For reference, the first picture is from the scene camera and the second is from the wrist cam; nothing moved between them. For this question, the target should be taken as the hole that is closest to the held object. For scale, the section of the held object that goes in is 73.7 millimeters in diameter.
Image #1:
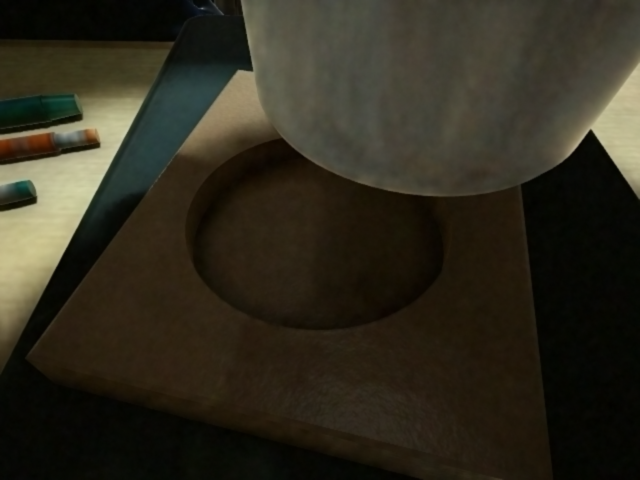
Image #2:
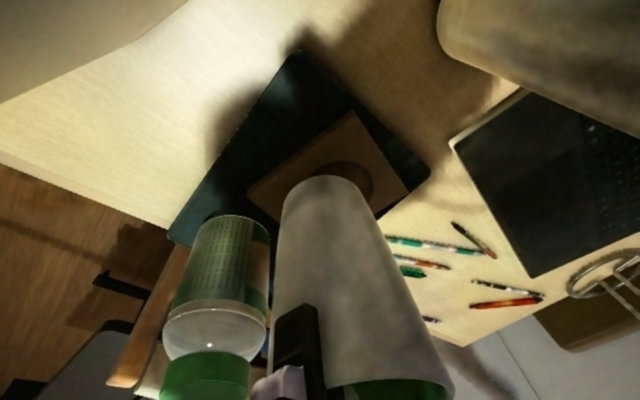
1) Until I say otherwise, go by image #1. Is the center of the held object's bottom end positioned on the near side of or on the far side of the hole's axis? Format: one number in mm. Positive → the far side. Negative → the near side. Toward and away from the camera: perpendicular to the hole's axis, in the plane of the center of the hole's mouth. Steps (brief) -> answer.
Image #1: leading end at [412, 96], hole at [318, 212]
Image #2: leading end at [323, 207], hole at [338, 192]
Let g be the gap along the axis, d the offset away from image #1's camera, and s the offset to the right in image #1
s ≈ 21.1 mm
In image #1 it looks 27.4 mm out along the axis: 0.7 g + 0.71 d - 0.09 s = 27.4
In image #2 it looks -16.5 mm across the axis (right is positive): -0.89 d - 0.46 s = -16.5
Solving: g = 34.1 mm, d = 7.6 mm
So: 7.6
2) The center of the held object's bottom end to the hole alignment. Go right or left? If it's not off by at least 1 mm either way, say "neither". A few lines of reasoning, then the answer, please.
Leading end at [412, 96], hole at [318, 212]
Gap along the axis ≈ 34.1 mm
Pushed straight in, it lands at [392, 201]
Its miss has a component of 72.1 px right
Scale that way ≈ 3.42 px/mm
Offset = 72.1 / 3.42 = 21.1 mm
So: left
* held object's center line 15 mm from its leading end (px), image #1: [426, 31]
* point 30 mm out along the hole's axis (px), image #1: [319, 122]
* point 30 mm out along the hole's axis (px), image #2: [343, 211]
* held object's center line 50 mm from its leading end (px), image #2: [331, 248]
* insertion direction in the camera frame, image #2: [-0.11, -0.61, 0.79]
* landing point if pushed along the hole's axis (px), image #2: [319, 186]
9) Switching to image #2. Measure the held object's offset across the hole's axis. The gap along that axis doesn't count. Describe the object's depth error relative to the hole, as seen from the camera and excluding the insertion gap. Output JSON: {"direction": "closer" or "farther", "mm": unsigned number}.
{"direction": "closer", "mm": 14.2}
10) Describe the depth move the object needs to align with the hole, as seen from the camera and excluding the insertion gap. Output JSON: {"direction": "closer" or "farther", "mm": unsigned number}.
{"direction": "farther", "mm": 14.2}
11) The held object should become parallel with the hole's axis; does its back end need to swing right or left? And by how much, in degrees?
0°
